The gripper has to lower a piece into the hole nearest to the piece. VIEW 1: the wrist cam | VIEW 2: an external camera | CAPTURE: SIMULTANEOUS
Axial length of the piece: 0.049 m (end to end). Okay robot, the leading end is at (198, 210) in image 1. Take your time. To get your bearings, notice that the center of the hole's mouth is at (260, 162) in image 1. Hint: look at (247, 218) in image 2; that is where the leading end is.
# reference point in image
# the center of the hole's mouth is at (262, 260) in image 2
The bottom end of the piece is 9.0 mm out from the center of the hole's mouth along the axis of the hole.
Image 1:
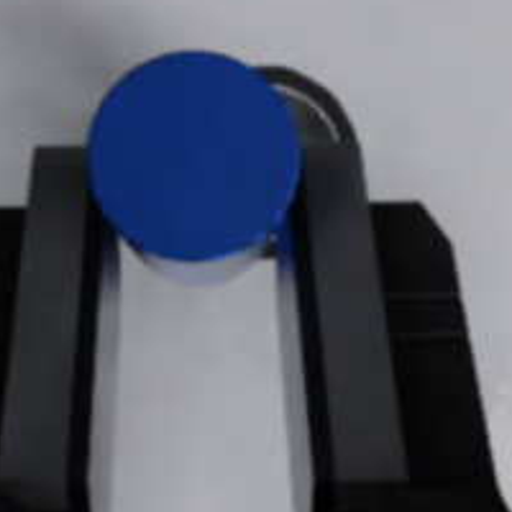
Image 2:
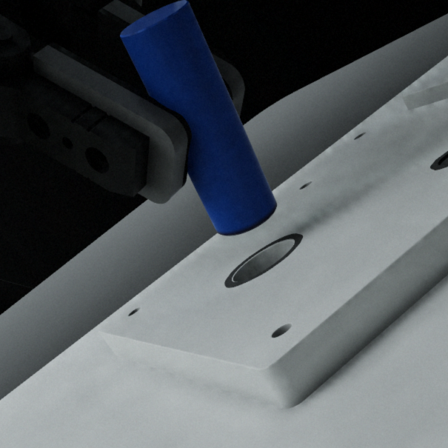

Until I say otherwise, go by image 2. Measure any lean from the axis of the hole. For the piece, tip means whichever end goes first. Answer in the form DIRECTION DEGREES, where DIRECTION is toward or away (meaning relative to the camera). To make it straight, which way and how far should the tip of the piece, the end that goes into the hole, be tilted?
toward 12
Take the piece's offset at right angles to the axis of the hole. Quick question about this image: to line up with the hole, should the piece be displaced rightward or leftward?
It should be displaced leftward.
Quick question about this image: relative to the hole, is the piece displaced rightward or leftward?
It's displaced rightward.
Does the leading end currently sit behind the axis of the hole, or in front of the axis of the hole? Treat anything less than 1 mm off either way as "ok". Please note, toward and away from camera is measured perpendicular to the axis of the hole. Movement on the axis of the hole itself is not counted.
Behind
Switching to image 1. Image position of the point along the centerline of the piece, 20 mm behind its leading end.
(196, 192)
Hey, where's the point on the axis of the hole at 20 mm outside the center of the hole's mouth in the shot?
(258, 186)
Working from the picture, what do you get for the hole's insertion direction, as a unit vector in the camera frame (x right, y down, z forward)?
[0.14, -0.10, 0.99]
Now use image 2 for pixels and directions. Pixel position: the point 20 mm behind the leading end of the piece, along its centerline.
(212, 143)
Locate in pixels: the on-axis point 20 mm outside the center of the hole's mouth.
(216, 187)
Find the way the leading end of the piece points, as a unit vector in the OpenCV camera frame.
[0.39, 0.75, 0.54]
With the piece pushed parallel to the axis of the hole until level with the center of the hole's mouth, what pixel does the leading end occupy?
(266, 249)
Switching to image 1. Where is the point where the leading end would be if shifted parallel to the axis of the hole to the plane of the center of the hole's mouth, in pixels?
(202, 199)
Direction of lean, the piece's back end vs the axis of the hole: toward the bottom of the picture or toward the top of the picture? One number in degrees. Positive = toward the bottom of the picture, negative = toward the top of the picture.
-13
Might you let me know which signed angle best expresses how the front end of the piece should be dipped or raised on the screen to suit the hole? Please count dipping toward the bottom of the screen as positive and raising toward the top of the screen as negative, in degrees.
-13°
